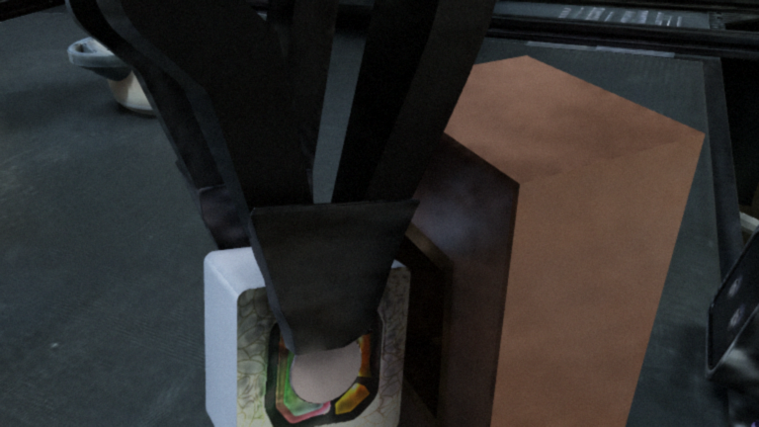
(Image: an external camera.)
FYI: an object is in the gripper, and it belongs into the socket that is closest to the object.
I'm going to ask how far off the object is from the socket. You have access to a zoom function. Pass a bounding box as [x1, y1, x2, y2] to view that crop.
[80, 77, 430, 427]
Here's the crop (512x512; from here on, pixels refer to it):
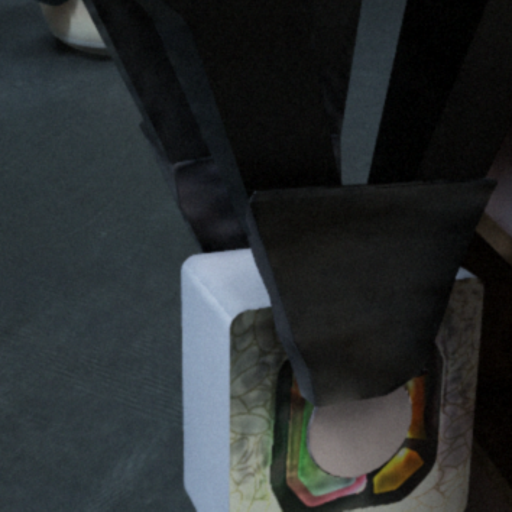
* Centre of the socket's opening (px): (486, 355)
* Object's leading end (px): (438, 368)
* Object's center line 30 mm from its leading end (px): (253, 405)
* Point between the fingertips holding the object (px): (332, 365)
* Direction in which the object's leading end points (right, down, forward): [0.87, -0.09, 0.49]
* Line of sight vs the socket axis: 67°
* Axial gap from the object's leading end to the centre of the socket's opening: 7 mm
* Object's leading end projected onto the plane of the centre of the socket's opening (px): (477, 355)
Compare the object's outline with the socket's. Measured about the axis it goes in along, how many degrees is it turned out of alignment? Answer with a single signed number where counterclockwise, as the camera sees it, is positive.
+11 degrees
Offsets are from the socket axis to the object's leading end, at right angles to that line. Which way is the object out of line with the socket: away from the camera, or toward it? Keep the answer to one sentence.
It is out of line away from the camera.
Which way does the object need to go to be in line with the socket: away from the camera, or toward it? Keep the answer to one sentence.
It needs to go toward the camera.
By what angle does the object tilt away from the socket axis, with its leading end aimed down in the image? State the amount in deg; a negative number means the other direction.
7
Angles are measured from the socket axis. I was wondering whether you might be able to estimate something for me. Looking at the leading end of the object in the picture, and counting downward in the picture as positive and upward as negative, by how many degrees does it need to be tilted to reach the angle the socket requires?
-7°
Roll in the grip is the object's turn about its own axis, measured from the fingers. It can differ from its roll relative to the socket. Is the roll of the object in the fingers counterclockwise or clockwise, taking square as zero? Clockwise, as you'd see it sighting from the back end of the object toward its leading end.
Clockwise
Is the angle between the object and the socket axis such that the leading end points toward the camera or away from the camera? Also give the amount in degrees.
Away, 8°
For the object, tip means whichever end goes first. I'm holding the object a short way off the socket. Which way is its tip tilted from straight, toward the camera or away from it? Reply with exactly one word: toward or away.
away
